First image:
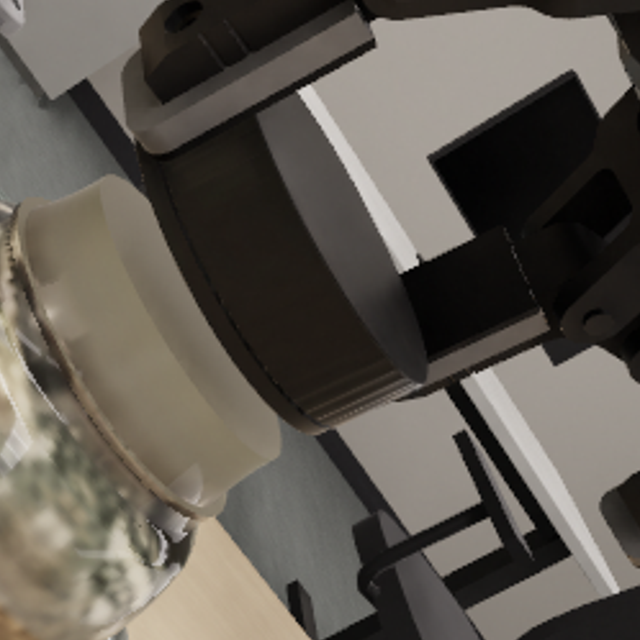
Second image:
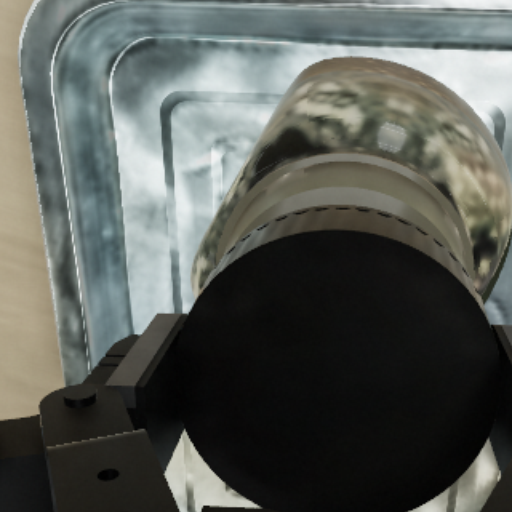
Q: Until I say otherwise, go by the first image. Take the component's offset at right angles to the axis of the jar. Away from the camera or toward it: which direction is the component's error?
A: Away from the camera.
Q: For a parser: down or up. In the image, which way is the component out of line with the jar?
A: up
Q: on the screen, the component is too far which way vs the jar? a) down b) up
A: b
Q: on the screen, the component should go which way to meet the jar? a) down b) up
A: a
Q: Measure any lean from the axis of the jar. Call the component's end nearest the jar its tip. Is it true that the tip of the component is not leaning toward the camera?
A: Yes
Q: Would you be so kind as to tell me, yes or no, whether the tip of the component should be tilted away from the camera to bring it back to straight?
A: No
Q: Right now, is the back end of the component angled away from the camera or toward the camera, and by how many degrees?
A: Toward the camera, 5 degrees
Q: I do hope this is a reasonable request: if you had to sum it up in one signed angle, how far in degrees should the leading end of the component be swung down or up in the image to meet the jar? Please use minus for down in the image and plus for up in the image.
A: -4°
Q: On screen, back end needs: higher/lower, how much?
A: Higher, 4°
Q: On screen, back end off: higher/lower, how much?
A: Lower, 4°
